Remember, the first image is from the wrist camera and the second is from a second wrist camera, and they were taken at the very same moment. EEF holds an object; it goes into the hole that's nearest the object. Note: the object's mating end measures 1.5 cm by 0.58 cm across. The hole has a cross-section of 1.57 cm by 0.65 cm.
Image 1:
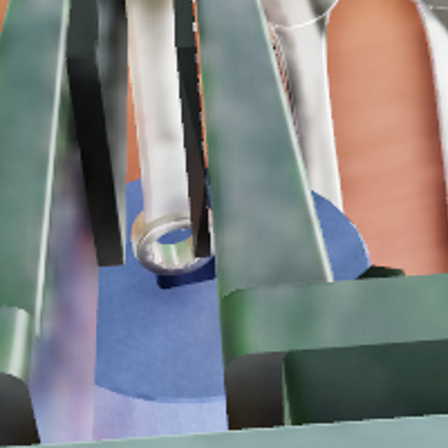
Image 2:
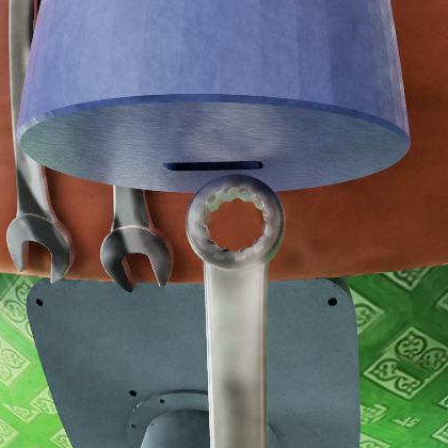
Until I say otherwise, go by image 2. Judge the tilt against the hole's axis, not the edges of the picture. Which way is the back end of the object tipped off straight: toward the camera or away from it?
The back end is tipped toward the camera.

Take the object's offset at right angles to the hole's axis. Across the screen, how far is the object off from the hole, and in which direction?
3.5 mm to the right

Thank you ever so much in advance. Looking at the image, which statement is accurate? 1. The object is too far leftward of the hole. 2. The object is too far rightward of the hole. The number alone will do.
2
